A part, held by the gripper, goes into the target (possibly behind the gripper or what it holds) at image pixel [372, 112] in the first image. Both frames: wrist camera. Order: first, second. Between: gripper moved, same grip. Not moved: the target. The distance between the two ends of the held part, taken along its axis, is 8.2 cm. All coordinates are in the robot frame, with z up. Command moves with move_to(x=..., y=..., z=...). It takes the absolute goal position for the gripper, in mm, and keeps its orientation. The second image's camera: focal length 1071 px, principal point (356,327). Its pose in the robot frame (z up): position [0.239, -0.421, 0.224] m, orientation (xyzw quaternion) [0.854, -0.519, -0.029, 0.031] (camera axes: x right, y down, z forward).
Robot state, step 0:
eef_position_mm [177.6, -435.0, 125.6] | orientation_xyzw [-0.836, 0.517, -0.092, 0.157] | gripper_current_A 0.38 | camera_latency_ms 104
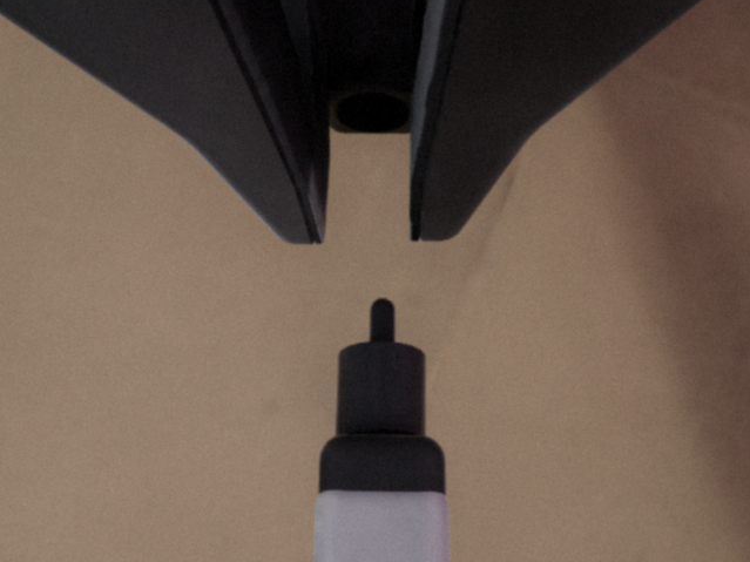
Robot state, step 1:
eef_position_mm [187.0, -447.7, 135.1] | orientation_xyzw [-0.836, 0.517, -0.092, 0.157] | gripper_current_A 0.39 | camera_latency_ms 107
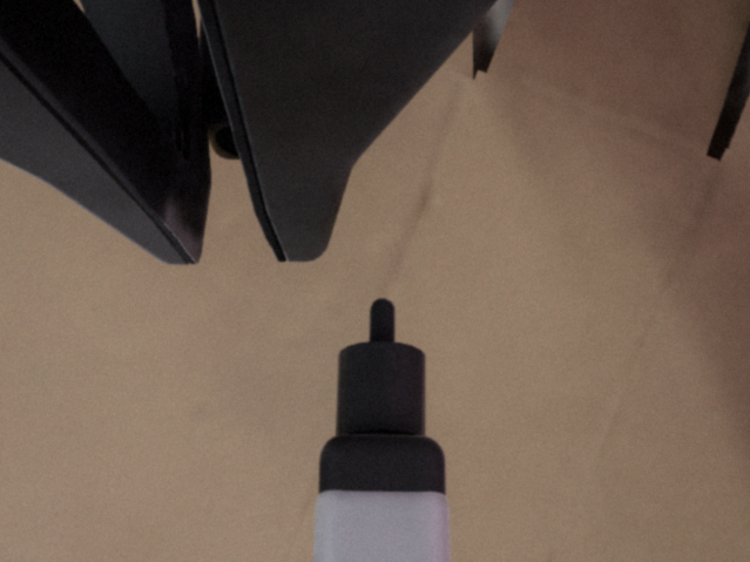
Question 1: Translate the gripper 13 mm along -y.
move_to(x=187.0, y=-460.7, z=135.1)
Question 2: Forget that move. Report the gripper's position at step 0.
[177.6, -435.0, 125.6]
